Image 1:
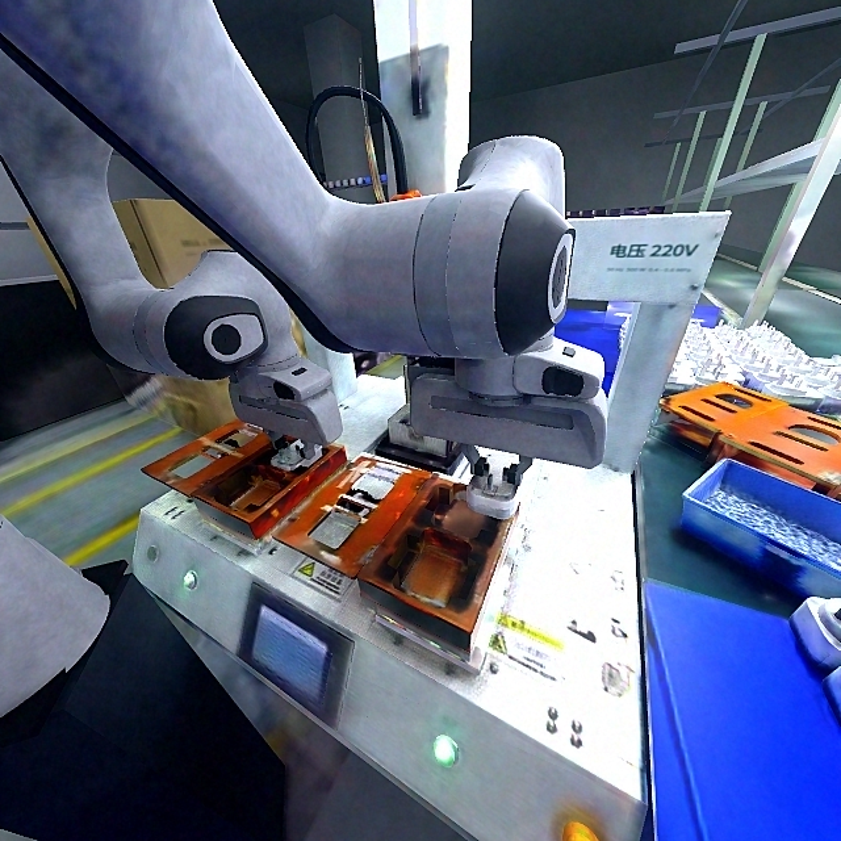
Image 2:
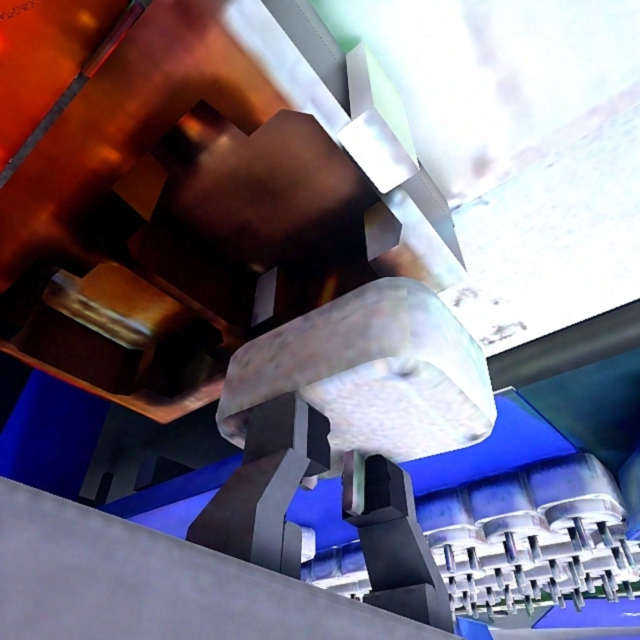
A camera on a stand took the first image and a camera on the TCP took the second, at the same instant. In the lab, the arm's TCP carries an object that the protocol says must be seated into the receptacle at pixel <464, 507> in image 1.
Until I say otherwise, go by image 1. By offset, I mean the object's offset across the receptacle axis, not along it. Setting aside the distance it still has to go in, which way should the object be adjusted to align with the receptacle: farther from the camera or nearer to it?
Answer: Farther
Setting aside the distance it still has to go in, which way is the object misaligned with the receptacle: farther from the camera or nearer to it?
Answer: Nearer
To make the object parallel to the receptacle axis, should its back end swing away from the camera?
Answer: Yes
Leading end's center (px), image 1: (497, 493)
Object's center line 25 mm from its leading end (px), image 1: (497, 478)
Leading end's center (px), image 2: (351, 354)
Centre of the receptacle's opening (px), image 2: (263, 243)
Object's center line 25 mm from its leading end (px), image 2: (349, 419)
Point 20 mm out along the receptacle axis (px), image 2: (258, 283)
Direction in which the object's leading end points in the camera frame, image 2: [0.08, -0.75, 0.65]
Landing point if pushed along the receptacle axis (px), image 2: (348, 289)
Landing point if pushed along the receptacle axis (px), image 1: (495, 512)
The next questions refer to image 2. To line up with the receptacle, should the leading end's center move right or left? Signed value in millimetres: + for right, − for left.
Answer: -32.1
